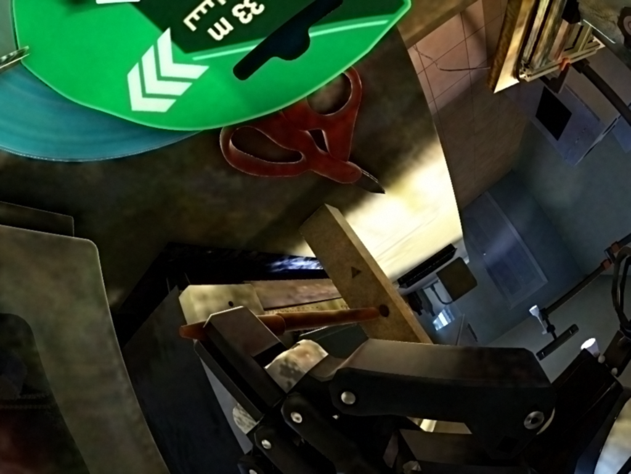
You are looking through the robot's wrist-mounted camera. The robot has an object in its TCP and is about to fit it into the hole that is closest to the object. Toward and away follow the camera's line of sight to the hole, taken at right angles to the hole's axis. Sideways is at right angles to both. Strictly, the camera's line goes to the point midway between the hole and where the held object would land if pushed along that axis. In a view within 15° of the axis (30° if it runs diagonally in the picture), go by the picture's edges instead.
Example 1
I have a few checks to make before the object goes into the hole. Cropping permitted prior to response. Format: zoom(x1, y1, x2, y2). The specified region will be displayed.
zoom(320, 260, 420, 360)
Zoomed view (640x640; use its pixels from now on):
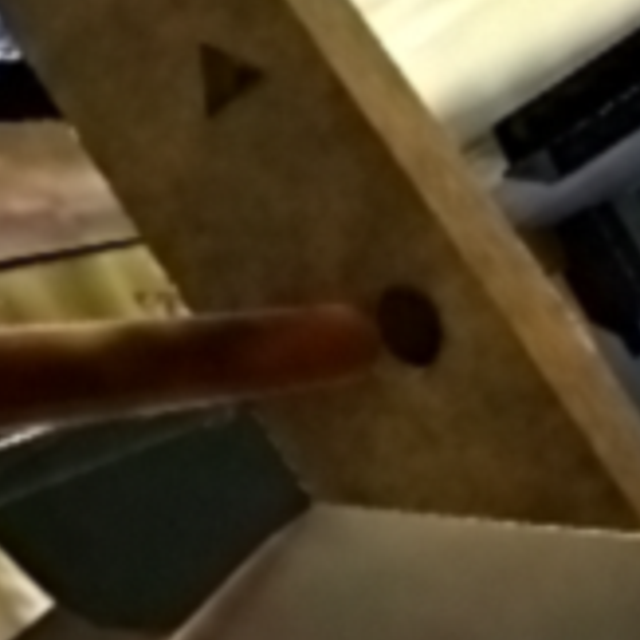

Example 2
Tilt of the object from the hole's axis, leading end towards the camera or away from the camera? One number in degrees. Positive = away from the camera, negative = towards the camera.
-3.6

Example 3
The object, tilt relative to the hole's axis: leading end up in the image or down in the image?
down

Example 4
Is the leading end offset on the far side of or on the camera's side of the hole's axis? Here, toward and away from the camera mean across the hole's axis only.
far side

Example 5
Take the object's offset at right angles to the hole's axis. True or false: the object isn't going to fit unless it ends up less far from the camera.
True

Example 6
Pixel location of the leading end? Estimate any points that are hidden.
(351, 343)

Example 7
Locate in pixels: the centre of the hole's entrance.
(395, 330)

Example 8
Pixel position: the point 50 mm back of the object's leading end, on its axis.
(128, 373)

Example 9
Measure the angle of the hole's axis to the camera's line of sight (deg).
19.2°

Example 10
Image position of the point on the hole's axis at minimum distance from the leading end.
(363, 344)

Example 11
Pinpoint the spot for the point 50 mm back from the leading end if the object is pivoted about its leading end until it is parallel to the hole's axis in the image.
(175, 415)

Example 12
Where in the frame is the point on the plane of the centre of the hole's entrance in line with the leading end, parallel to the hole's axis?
(383, 330)
